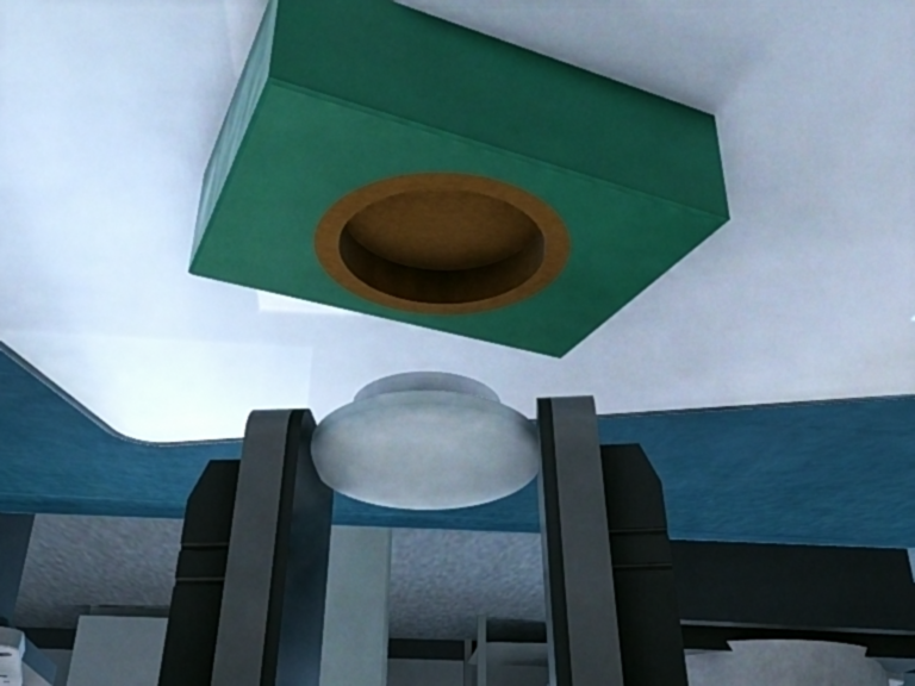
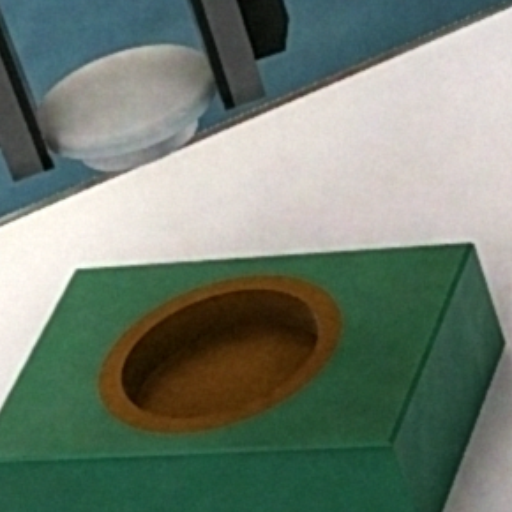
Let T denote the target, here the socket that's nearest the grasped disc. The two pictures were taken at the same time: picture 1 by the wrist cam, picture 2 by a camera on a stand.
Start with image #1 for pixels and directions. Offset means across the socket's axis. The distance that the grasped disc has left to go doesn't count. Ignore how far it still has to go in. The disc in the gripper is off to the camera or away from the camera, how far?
To the camera, 14.1 mm.
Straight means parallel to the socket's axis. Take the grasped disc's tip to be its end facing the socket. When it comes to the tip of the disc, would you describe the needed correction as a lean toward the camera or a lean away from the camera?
Toward
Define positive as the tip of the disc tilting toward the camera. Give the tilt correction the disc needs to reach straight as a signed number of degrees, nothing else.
2.9
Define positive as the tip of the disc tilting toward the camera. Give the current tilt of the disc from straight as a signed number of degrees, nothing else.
-2.9
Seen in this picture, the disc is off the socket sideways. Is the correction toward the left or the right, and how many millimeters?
Toward the right, 1.7 mm
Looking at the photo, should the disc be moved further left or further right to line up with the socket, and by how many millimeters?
Further right, 1.7 mm
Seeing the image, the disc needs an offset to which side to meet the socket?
The right
